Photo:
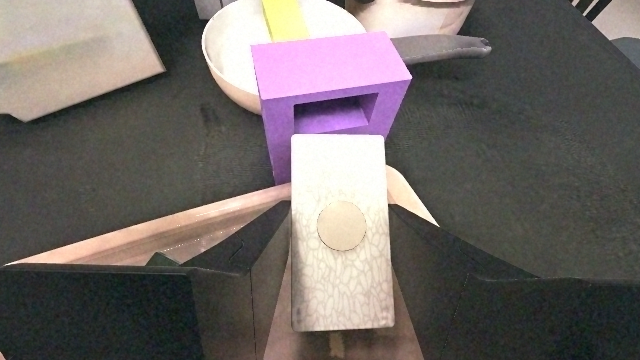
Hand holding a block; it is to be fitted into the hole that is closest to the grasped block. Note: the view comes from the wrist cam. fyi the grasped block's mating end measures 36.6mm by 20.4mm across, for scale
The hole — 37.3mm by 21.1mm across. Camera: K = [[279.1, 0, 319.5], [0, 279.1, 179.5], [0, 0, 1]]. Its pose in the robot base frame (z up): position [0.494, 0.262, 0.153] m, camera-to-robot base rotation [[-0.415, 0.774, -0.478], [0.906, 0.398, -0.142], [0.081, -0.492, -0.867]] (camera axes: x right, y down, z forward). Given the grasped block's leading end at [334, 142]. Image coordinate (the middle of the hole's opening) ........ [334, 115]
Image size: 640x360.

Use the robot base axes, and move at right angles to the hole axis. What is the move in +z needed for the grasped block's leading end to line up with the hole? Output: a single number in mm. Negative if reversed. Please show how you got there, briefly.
Move right ≈ 3.8 mm, along [-0.59, 0.73, 0.34]
Move away from the camera ≈ 1.1 mm, along [-0.21, 0.26, -0.94]
z: 3.8 × 0.34 + 1.1 × -0.94 = 0.3 mm
Answer: 0.3
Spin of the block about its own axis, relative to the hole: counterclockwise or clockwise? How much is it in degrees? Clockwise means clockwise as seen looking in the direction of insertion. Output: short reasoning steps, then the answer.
Across its leading end, its midline runs from [291, 141] to [376, 142]
Matched to the hole, that would run from [291, 141] to [376, 143]
So it's rolled about 1° counterclockwise
Answer: 1 degree counterclockwise
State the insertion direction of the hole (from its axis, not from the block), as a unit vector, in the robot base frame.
[-0.78, -0.63, 0.00]
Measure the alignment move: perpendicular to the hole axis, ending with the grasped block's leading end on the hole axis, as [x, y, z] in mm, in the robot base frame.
[-2.5, 3.1, 0.3]
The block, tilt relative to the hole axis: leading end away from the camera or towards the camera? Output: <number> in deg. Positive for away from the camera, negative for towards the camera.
-14
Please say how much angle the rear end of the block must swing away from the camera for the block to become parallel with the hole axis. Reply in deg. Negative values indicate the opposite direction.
-14
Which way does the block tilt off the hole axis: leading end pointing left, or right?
right
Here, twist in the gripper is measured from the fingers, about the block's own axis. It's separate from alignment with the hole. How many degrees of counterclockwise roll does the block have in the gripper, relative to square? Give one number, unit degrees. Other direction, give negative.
-3
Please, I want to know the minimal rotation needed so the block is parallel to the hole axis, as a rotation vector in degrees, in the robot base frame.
[12, -14, 12]
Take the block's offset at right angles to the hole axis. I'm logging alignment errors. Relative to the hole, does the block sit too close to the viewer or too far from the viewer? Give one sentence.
It sits too close to the viewer.
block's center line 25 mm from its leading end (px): [336, 200]
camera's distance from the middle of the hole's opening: 12.9 cm
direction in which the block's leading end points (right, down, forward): [-0.02, -0.98, 0.20]
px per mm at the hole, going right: 2.2
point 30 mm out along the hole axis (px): [355, 171]
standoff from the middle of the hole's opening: 14.2 mm
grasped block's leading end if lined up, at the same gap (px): [343, 140]
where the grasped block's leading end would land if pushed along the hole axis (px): [326, 117]
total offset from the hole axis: 4.0 mm
